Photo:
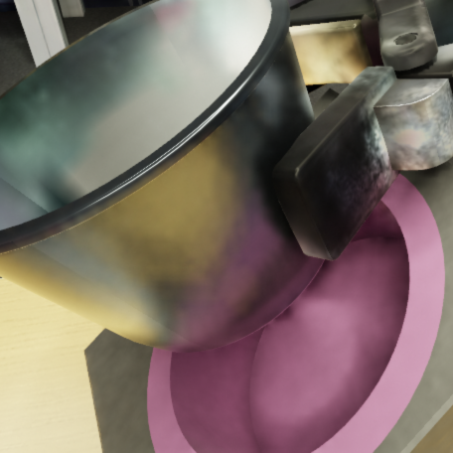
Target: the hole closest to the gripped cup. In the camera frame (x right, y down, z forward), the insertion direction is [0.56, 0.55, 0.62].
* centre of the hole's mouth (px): [278, 307]
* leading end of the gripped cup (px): [234, 251]
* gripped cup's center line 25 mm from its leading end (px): [179, 182]
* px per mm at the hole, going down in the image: 4.3
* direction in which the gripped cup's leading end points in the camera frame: [0.38, 0.70, 0.60]
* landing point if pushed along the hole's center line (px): [260, 269]
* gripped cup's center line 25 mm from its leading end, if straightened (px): [158, 199]
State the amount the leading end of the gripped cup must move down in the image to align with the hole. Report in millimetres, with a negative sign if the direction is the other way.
5.4
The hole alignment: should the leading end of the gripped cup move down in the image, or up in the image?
down
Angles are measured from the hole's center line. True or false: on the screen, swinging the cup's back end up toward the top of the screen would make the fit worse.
True
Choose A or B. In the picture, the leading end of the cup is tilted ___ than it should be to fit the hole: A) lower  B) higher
A
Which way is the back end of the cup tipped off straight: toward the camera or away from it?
The back end is tipped toward the camera.
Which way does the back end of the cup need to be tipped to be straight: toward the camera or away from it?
The back end needs to be tipped away from the camera.
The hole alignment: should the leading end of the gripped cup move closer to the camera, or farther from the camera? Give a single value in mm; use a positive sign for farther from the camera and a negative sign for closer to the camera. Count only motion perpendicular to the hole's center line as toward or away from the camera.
-13.8
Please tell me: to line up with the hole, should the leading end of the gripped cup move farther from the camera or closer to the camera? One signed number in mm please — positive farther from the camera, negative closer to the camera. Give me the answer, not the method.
-13.8
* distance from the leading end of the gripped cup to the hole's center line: 14.8 mm
